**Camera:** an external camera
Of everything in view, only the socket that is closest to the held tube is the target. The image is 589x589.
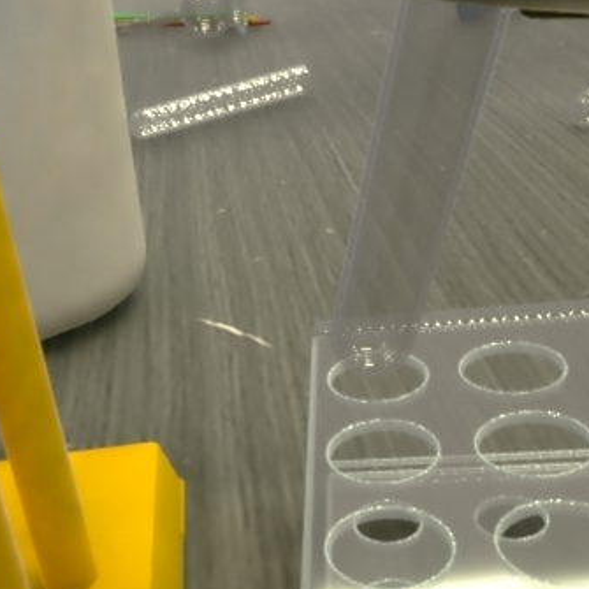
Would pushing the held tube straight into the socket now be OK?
No. Swing the held tube's top 14 degrees left and 9 degrees away from the camera, pivoting on its bottom. Move the held tube 1.8 mm right and 2.5 mm away from the camera. Then slide it straight in.
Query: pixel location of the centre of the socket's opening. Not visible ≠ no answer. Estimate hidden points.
x=377, y=374
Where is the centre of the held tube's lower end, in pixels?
x=363, y=367
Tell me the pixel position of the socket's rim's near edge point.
x=379, y=400
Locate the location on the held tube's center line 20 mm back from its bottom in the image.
x=393, y=249
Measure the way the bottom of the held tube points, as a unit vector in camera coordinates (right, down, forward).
[-0.05, 0.76, 0.64]
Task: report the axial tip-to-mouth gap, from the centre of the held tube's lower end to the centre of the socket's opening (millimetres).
2.8
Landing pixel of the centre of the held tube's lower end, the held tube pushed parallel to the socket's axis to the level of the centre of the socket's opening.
x=365, y=384
